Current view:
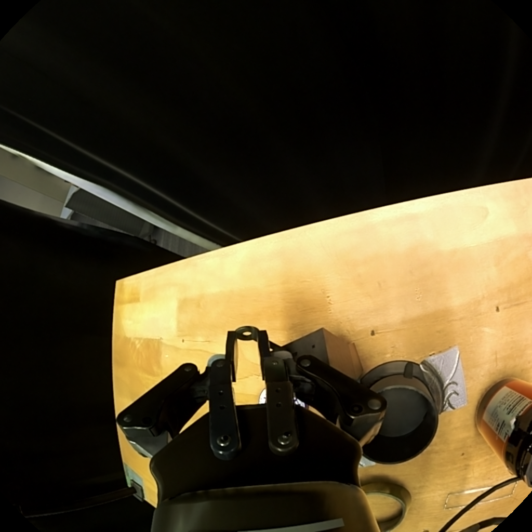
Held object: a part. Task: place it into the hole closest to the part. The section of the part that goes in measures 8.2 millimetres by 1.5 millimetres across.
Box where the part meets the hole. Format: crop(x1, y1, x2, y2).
crop(230, 290, 330, 390)
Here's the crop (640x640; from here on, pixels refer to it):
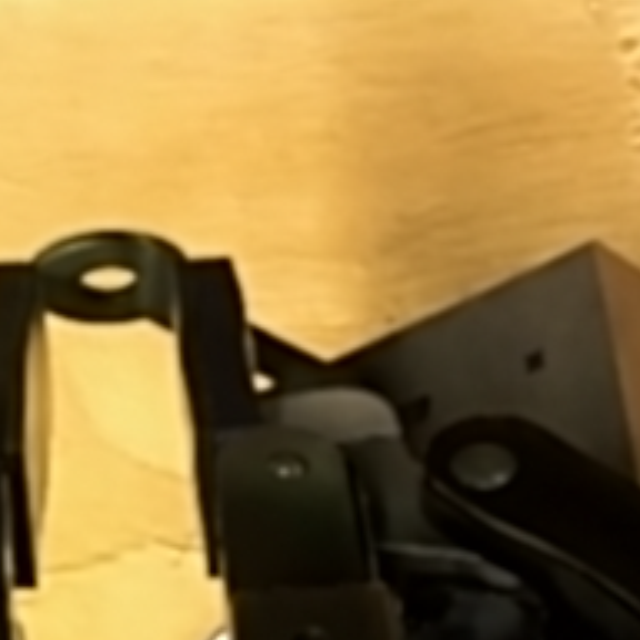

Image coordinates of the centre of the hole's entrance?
[400, 418]

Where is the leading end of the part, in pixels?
[343, 393]

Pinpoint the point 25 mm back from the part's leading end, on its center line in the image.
[219, 335]

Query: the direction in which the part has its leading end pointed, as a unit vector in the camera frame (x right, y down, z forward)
[0.66, 0.52, 0.54]

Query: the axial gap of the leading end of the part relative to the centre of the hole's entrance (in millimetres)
5.5

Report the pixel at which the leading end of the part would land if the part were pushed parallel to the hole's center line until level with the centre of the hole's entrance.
[368, 404]

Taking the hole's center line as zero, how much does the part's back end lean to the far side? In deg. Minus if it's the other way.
-1

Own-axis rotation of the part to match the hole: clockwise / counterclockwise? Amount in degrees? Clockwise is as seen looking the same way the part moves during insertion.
4° clockwise

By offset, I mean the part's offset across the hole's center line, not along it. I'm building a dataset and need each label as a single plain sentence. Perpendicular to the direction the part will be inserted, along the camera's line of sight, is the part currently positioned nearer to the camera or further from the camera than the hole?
It is positioned further from the camera.

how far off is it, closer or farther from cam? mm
farther, 6.4 mm
